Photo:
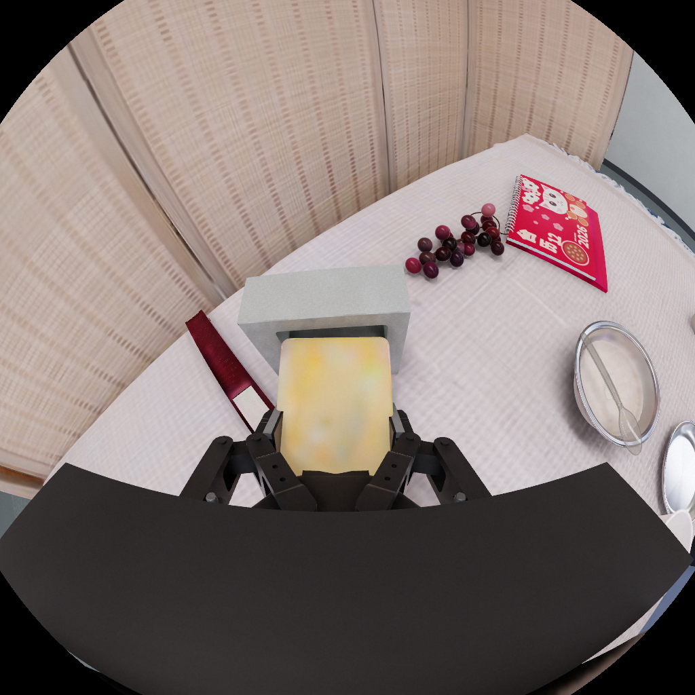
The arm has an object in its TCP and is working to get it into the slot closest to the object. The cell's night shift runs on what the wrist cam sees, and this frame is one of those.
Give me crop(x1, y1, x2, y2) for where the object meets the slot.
crop(260, 270, 470, 480)
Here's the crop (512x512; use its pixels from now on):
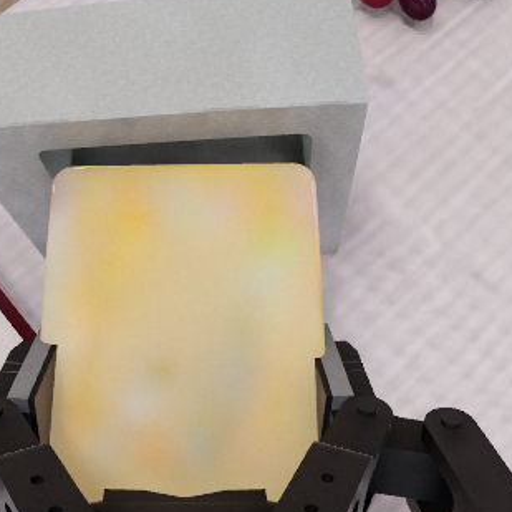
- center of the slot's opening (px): (178, 171)
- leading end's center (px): (185, 183)
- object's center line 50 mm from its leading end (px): (183, 352)
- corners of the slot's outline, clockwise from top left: (35, 151), (313, 133), (307, 191), (67, 204)
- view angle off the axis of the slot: 61.6°
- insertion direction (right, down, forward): [-0.02, -0.89, 0.45]
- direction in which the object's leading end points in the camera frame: [0.00, -0.92, 0.39]
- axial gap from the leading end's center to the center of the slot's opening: 3.6 mm
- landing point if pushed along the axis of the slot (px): (185, 172)
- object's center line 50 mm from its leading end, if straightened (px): (187, 349)

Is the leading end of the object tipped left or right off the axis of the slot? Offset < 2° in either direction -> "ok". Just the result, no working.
ok

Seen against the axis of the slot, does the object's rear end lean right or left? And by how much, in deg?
left, 1.0°

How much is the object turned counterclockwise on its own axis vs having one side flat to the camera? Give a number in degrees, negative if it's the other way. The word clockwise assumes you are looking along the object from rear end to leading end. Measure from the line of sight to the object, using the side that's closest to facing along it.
3.8

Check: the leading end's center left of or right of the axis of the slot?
right

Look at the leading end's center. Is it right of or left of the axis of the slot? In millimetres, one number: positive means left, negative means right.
-1.9

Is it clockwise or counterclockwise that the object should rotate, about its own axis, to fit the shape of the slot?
counterclockwise

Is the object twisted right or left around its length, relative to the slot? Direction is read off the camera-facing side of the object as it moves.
right

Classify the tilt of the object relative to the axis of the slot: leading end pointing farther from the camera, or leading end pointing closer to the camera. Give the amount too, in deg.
closer, 3.9°

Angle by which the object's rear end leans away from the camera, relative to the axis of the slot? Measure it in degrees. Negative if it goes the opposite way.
3.9
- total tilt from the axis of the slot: 4.1°
